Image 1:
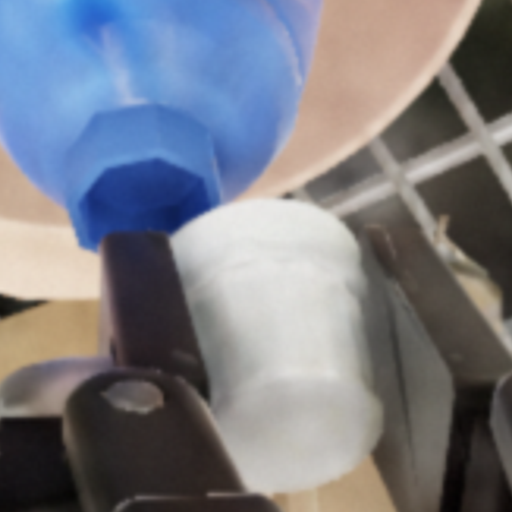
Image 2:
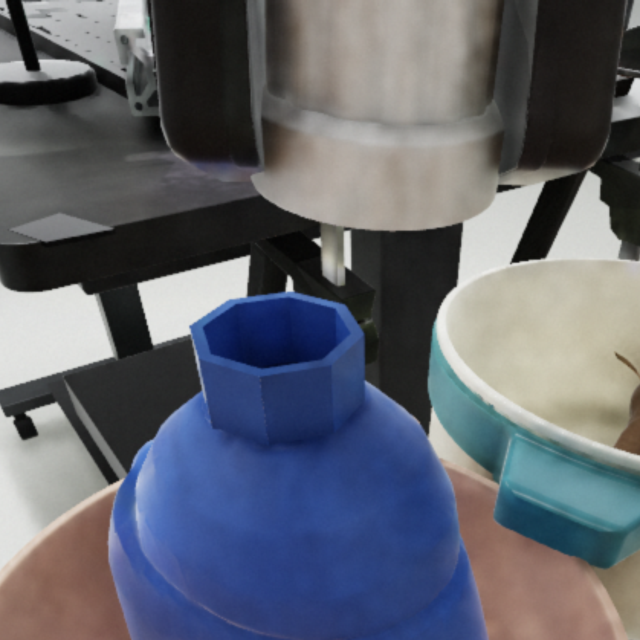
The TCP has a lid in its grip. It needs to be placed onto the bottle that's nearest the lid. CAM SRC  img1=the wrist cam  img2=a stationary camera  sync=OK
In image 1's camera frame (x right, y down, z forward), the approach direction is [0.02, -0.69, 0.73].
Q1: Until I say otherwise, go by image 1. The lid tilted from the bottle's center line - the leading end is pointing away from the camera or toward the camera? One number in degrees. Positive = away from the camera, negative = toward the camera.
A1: -1
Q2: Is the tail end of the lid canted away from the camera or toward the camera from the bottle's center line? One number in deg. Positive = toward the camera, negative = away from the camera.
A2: -1
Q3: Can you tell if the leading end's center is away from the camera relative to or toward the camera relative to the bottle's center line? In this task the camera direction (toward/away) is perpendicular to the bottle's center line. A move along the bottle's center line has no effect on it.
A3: toward
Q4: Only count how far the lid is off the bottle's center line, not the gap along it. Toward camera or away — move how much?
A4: 0.8 mm away from the camera.
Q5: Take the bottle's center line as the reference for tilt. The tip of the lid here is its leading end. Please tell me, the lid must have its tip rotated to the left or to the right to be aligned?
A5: To the right.
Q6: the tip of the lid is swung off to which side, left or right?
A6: left
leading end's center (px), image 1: (251, 276)
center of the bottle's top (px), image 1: (145, 209)
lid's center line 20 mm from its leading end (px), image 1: (283, 414)
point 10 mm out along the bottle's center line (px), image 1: (150, 267)
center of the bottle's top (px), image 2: (276, 328)
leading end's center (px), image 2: (374, 183)
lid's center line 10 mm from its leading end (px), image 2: (381, 61)
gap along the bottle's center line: 14.0 mm
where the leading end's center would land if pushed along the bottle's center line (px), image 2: (373, 315)
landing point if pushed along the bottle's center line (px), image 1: (238, 193)
